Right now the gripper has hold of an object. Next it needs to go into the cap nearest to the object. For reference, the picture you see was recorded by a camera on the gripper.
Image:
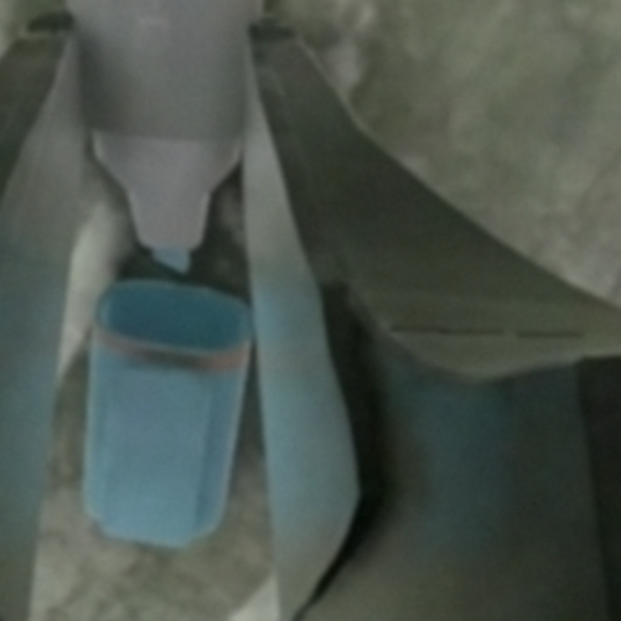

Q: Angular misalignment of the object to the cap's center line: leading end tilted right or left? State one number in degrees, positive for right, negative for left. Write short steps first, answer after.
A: Leading end at [177, 267]
30 mm back along its center line: [174, 91]
If it were straight, that would be at [195, 81]
The difference has a component of 20.7 px left
At about 7.97 px/mm, that's 20.7 / 7.97 = 2.6 mm
Its tail end leans asin(2.6 / 30) = 5° that way, so its leading end points right
Answer: 5

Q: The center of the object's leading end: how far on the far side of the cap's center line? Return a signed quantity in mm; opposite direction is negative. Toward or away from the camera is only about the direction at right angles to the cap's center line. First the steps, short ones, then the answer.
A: Leading end at [177, 267], cap at [174, 316]
Gap along the axis ≈ 11.2 mm
Pushed straight in, it lands at [171, 326]
Its miss has a component of 10.7 px to the near side
Scale that way ≈ 4.46 px/mm
Offset = 10.7 / 4.46 = 2.4 mm
Answer: -2.4

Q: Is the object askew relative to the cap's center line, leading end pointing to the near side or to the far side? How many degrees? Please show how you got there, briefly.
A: If it were straight, the object would be seen about 52° from end-on
It's seen about 47° from end-on
Its tail end leans 52 - 47 = 5° to the near side, so its leading end points to the far side
Answer: 5° to the far side
